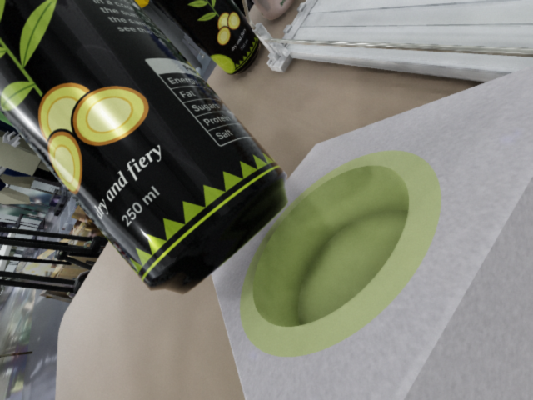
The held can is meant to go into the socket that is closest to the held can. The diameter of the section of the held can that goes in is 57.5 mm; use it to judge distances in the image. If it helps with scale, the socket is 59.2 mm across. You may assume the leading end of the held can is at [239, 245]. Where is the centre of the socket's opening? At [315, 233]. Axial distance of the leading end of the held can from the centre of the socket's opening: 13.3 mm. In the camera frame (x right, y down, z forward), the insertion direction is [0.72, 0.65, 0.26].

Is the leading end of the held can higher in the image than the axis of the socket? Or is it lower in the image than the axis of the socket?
Lower

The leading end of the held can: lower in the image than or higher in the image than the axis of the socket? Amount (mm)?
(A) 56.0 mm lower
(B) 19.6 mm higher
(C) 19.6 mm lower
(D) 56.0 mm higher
C

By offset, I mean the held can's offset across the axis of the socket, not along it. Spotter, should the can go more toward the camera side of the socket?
Yes

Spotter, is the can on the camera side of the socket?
No

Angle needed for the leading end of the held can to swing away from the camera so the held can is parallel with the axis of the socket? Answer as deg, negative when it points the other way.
16

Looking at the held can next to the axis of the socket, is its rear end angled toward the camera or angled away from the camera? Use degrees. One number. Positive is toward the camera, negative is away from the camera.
-16

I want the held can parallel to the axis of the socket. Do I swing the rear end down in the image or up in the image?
Down

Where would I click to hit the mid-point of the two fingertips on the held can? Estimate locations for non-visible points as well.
[94, 60]

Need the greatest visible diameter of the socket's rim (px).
197 px

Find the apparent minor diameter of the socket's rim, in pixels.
106 px

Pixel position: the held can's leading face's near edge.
[236, 252]

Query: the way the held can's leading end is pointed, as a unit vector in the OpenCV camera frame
[0.66, 0.75, -0.03]

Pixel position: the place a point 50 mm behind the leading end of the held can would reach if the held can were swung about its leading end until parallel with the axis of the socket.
[112, 144]

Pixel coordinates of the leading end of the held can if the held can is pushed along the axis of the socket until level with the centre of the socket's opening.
[266, 267]
